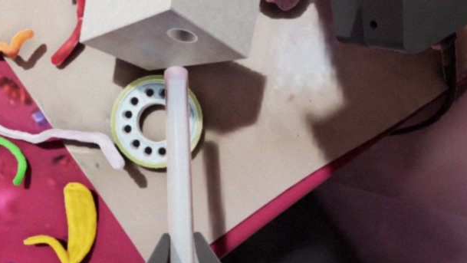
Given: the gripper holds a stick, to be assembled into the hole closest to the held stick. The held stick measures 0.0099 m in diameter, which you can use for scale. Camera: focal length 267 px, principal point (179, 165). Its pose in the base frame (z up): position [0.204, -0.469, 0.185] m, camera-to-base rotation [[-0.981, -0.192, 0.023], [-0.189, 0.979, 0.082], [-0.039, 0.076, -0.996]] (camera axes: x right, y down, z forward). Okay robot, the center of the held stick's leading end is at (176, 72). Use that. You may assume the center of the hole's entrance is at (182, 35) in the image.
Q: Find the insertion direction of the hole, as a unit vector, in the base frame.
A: [0.00, -1.00, 0.00]
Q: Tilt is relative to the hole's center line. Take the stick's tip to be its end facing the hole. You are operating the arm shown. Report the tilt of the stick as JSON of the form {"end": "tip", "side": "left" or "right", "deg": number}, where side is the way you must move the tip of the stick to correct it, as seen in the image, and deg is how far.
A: {"end": "tip", "side": "right", "deg": 12}
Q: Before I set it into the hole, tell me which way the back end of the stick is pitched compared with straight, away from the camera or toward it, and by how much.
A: Toward the camera by 15°
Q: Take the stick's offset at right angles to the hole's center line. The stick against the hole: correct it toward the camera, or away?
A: toward the camera
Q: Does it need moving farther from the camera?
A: No.
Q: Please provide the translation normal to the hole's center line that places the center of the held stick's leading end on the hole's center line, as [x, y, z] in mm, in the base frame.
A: [-0.2, 0.0, 4.3]
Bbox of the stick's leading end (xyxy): [164, 66, 187, 78]
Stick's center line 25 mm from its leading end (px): (177, 128)
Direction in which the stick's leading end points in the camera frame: [-0.03, -0.99, 0.16]
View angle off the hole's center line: 69°
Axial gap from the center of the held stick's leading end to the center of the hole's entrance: 13.7 mm
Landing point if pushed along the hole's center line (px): (182, 39)
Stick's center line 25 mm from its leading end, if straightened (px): (165, 129)
